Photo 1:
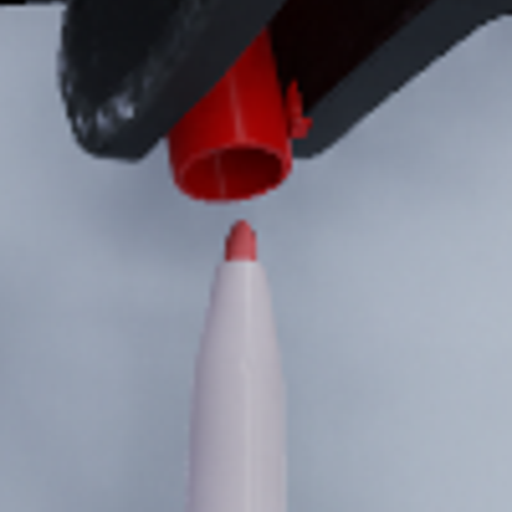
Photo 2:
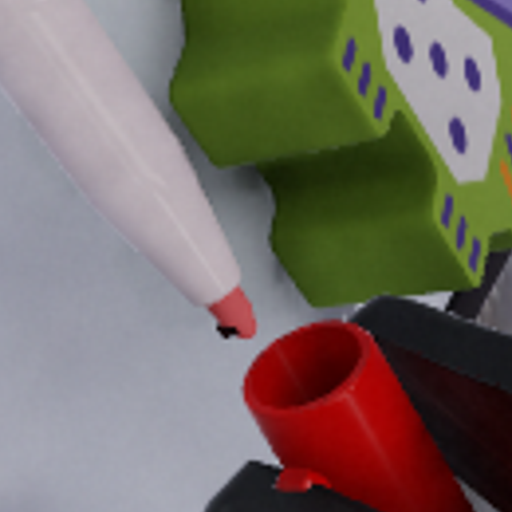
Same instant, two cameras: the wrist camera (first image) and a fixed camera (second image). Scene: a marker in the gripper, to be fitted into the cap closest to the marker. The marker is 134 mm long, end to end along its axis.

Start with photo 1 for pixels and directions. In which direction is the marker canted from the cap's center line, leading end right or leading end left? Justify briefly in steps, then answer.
Leading end at [242, 221]
20 mm back along its center line: [237, 436]
If it were straight, that would be at [277, 420]
The difference has a component of 43.1 px left
At about 11.69 px/mm, that's 43.1 / 11.69 = 3.7 mm
Its back end leans asin(3.7 / 20) = 11° that way, so its leading end points right
Answer: right
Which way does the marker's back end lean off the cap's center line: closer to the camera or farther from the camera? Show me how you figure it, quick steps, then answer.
If it were straight, the marker would be seen about 61° from end-on
It's seen about 73° from end-on
Its back end leans 73 - 61 = 12° farther from the camera, so its leading end points closer to the camera
Answer: farther
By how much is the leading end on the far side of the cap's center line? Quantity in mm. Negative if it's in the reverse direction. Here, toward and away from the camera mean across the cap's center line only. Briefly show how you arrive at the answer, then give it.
Photo 1: leading end at [242, 221], cap at [233, 173]
Photo 2: leading end at [250, 337], cap at [305, 366]
Let g be the gap along the axis, d the offset away from photo 1's camera, and s the offset to the right in photo 1
s ≈ 0.0 mm
In photo 1 it looks 4.5 mm out along the axis: 0.85 g + 0.52 d = 4.5
In photo 2 it looks -2.4 mm across the axis (right is positive): -0.85 d - 0.52 s = -2.4
Solving: g = 3.6 mm, d = 2.8 mm
Answer: +2.8
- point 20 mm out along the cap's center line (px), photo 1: [268, 371]
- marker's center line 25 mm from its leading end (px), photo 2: [55, 66]
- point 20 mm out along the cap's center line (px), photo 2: [181, 158]
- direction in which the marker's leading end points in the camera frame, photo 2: [0.59, 0.81, 0.04]
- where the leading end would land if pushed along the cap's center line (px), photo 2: [271, 372]
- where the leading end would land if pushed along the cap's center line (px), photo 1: [236, 188]
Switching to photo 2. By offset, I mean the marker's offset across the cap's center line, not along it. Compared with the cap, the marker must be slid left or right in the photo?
Right
